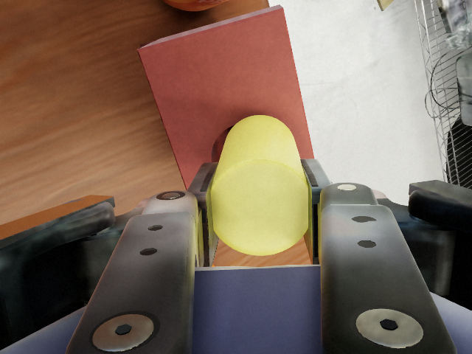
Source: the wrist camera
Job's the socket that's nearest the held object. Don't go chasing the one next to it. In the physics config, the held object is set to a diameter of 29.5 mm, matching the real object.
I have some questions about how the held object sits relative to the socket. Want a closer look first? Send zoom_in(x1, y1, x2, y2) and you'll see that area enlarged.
zoom_in(140, 0, 390, 250)
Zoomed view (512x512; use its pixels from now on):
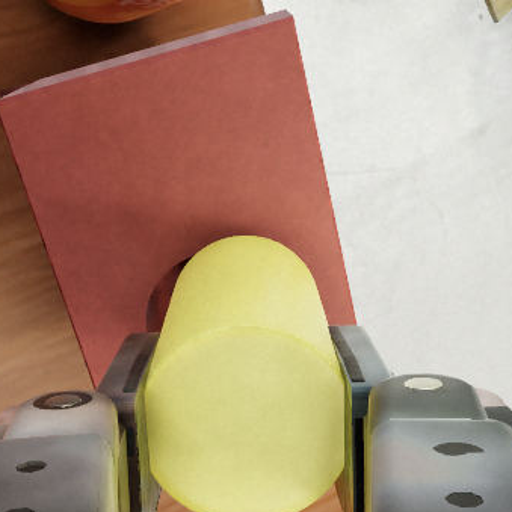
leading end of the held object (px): (245,307)
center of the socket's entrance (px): (219,323)
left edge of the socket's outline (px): (145,319)
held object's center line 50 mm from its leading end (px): (244,403)
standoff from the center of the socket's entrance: 3.9 mm
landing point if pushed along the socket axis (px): (245,301)
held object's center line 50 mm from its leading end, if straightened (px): (242,427)
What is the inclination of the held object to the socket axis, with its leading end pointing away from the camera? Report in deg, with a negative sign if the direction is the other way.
+4.5
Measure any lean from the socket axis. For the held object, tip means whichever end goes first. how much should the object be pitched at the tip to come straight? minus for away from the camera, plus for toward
+4.5°
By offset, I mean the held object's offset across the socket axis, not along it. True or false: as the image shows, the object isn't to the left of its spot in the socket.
True
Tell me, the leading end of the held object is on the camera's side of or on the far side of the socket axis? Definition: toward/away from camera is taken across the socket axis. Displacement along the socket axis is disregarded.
camera's side
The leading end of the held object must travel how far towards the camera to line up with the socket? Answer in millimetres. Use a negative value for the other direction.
-5.3
